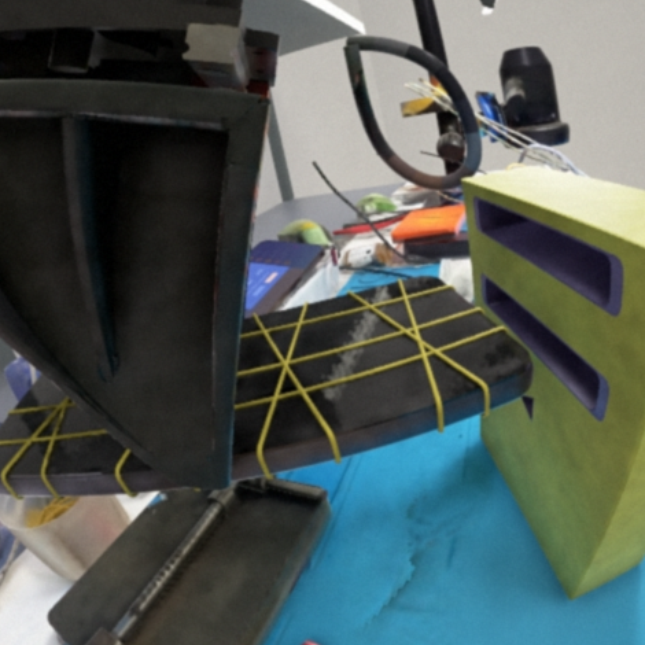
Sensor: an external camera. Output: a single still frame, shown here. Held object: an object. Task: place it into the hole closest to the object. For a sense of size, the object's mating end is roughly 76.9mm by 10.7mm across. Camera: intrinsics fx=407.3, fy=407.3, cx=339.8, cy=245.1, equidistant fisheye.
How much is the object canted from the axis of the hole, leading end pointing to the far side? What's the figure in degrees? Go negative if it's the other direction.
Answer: 5
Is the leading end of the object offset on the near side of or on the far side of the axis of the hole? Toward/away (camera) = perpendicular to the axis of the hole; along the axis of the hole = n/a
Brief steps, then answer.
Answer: Leading end at (481, 317), hole at (531, 332)
Gap along the axis ≈ 18.6 mm
Pushed straight in, it lands at (530, 302)
Its miss has a component of 7.5 px to the near side
Scale that way ≈ 1.24 px/mm
Offset = 7.5 / 1.24 = 6.0 mm
=> Near side
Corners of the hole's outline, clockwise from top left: (484, 275), (601, 376), (594, 414), (486, 304)
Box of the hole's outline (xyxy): [484, 275, 601, 414]
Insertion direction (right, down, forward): [0.98, -0.22, 0.03]
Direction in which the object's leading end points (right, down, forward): [0.97, -0.23, 0.12]
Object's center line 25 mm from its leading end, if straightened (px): (406, 337)
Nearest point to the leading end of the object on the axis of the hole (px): (482, 347)
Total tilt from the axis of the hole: 5°
